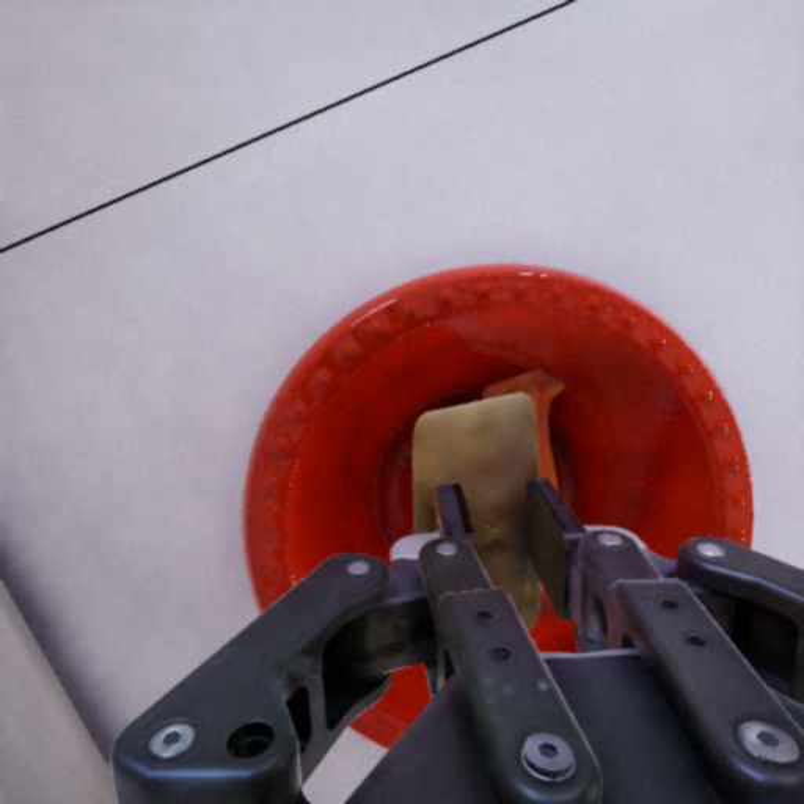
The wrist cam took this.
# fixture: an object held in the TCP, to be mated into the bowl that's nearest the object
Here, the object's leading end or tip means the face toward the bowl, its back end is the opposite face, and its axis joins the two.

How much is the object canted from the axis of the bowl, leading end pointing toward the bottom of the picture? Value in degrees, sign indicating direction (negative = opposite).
-1
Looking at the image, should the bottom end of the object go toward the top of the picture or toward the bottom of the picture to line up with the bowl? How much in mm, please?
down, 3.9 mm
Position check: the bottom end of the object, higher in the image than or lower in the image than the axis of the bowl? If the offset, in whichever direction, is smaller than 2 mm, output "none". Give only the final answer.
higher
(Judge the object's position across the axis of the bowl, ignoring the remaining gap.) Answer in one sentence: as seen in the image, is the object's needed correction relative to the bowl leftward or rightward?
Its needed correction is rightward.
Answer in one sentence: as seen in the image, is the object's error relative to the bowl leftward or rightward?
Its error is leftward.
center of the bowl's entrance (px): [508, 526]
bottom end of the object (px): [475, 514]
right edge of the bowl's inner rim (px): [718, 522]
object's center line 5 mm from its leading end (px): [479, 519]
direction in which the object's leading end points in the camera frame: [-0.08, -0.09, 0.99]
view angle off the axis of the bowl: 21°
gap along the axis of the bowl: 1.0 mm
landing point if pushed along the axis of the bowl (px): [475, 513]
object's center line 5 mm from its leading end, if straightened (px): [479, 519]
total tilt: 1°
